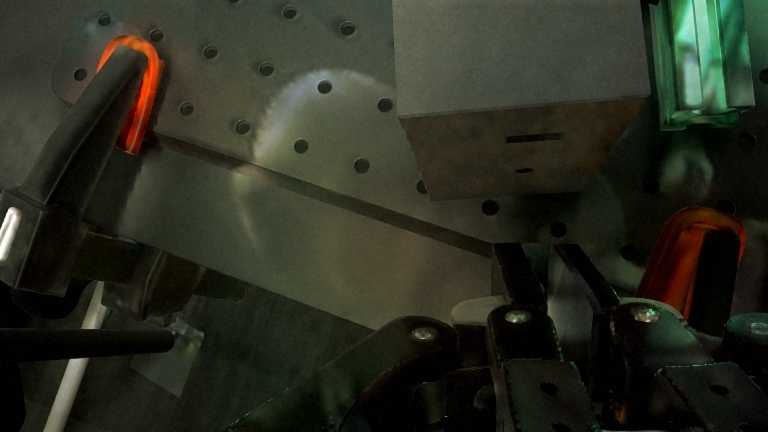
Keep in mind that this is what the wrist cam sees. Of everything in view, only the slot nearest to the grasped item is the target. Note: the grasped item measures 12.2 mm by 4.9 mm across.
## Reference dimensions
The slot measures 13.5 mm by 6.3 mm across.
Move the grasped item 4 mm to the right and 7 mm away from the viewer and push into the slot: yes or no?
No. That move goes the wrong way. Tilt the grasped item's tail end 3° away from the viewer, pivoting on its leading end. Twist it 12° anticlockwise, as seen from its tail end. Move the grasped item 4 mm to the right and 7 mm toward the viewer. Then push it straight in.
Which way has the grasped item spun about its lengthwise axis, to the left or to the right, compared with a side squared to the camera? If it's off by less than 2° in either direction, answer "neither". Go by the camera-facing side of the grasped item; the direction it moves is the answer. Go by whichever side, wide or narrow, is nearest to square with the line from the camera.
right
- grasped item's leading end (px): [528, 244]
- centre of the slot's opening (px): [533, 138]
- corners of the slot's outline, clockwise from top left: [507, 136], [561, 132], [559, 139], [506, 143]
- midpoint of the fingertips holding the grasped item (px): [534, 278]
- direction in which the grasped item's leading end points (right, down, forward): [-0.02, -0.97, 0.23]
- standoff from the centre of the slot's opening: 27 mm
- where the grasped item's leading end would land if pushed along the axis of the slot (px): [520, 146]
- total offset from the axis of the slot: 8 mm
